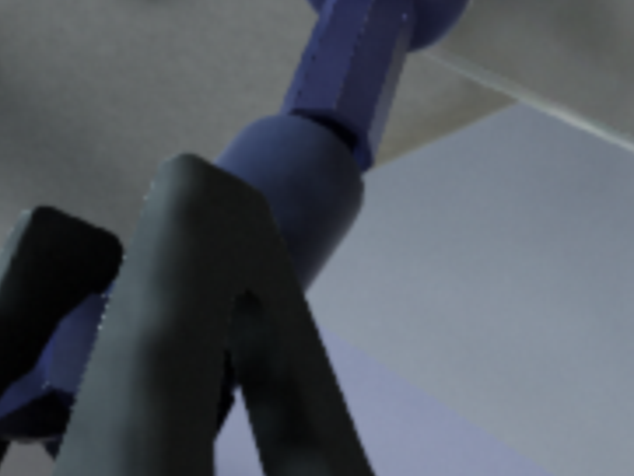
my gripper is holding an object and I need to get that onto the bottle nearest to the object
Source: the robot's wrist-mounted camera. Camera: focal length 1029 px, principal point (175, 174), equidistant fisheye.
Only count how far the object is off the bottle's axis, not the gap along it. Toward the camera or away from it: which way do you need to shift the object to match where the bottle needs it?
Away
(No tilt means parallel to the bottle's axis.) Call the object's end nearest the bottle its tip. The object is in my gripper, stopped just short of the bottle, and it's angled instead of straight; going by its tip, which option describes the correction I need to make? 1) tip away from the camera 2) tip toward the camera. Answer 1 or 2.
2
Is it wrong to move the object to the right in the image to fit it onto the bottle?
No
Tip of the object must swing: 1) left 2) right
1
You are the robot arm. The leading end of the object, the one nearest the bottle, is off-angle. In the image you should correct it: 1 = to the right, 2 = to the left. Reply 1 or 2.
2
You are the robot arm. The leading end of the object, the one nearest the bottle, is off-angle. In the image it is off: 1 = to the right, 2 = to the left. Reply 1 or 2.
1
